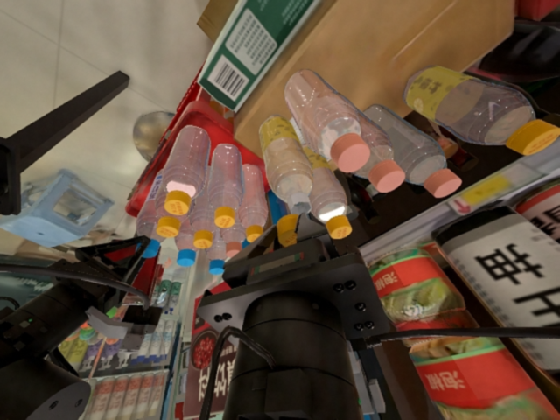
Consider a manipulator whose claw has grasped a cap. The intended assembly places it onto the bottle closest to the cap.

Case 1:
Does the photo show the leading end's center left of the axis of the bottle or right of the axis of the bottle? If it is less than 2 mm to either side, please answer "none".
Left
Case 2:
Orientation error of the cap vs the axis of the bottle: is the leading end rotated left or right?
Right
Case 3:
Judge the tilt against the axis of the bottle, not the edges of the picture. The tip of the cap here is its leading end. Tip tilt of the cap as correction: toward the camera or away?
As correction, the tip should be tilted 4° toward the camera.
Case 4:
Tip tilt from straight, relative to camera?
4° away from the camera.
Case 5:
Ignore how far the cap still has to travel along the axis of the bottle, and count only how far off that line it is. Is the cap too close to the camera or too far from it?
Too close
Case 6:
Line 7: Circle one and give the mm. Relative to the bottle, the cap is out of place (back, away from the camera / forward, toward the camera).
Forward, toward the camera, 3.8 mm
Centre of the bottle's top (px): (300, 209)
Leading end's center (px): (291, 224)
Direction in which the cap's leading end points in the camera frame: [-0.06, -0.70, 0.71]
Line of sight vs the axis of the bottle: 50°
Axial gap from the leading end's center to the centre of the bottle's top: 20.0 mm
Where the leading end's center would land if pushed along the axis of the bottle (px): (288, 210)
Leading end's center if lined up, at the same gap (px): (305, 223)
